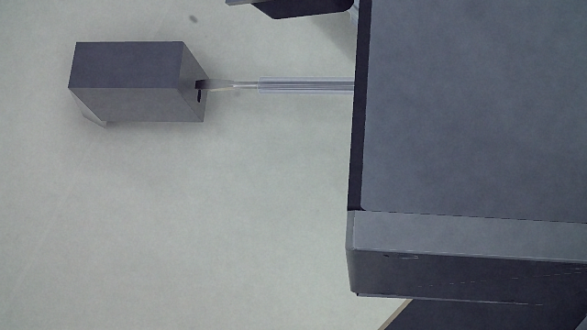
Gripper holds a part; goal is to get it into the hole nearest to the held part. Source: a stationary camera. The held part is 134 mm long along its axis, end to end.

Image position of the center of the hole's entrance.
(199, 95)

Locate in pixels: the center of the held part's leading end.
(195, 84)

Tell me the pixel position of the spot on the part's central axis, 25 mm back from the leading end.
(265, 85)

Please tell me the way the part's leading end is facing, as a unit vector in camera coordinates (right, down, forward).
[-0.98, -0.02, 0.20]

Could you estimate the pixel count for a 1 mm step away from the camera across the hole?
0.9

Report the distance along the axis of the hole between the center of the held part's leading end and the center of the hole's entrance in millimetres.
0.7 mm

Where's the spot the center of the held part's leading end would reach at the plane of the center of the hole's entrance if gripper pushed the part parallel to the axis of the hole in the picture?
(193, 84)

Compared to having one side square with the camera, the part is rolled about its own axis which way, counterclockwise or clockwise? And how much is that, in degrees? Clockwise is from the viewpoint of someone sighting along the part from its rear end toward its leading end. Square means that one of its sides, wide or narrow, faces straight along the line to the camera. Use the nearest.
Hard to tell from this view: probably between 37° clockwise and 2° counterclockwise. A closer look or another angle would help.

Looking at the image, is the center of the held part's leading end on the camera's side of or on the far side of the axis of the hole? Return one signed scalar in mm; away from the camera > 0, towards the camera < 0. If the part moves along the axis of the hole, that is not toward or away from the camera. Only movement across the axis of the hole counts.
-6.1

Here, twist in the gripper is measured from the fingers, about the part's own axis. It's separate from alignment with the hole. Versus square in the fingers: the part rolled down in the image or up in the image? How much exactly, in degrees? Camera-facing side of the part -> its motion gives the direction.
Can't tell exactly from this view: somewhere between 20° up and 19° down. I'd look again from closer, or from another side.

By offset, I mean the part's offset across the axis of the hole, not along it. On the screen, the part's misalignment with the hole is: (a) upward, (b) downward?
(a) upward

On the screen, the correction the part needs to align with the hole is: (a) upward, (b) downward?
(b) downward

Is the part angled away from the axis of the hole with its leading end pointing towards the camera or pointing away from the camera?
towards

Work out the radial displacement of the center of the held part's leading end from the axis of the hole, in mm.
7.1
